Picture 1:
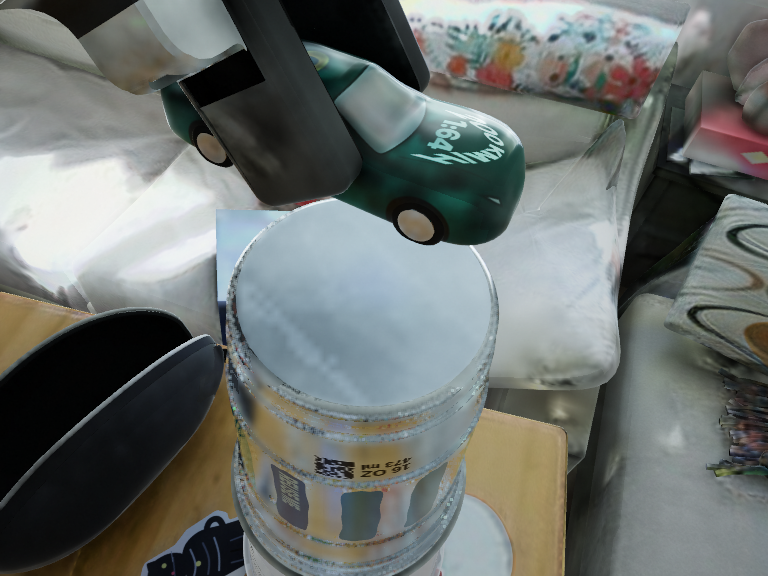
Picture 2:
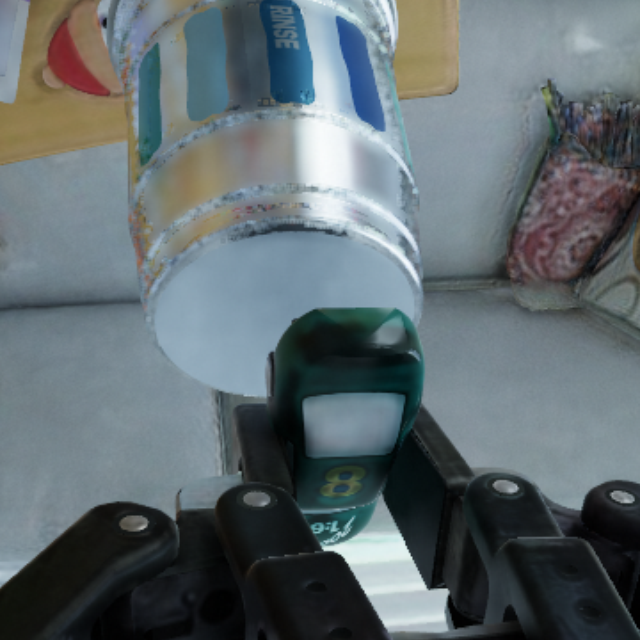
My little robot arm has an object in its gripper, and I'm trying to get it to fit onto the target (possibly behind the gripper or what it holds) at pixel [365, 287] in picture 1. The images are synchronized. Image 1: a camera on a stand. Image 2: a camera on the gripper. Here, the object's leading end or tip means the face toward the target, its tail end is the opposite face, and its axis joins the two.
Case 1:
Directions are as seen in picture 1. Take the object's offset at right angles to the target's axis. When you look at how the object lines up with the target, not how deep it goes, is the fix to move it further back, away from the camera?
No
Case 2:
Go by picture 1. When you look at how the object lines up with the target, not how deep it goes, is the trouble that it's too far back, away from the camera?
Yes
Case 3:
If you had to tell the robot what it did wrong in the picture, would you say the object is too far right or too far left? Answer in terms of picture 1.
I'd say it's too far left.
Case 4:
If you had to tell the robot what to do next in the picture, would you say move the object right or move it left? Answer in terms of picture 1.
I'd say move it right.
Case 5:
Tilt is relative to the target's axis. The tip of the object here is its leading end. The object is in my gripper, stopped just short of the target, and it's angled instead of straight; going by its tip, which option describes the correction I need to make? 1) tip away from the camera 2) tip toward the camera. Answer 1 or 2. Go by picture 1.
1
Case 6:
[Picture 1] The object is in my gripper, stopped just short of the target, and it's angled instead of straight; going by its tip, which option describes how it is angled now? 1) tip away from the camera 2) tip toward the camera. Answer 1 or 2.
2
